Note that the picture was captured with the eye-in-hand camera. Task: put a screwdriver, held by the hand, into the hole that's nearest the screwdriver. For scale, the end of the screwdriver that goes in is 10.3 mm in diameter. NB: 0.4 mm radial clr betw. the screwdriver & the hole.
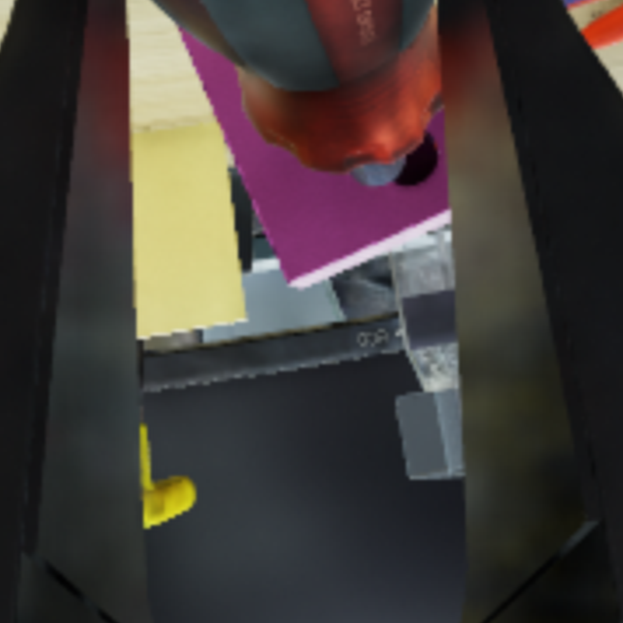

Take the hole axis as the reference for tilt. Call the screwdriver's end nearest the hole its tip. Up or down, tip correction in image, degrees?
Up 5°

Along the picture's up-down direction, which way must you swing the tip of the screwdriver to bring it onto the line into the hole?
Upward

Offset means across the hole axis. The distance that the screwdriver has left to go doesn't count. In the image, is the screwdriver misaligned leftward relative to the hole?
Yes

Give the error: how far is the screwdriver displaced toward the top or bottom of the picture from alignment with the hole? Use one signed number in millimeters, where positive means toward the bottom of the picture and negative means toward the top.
+2 mm
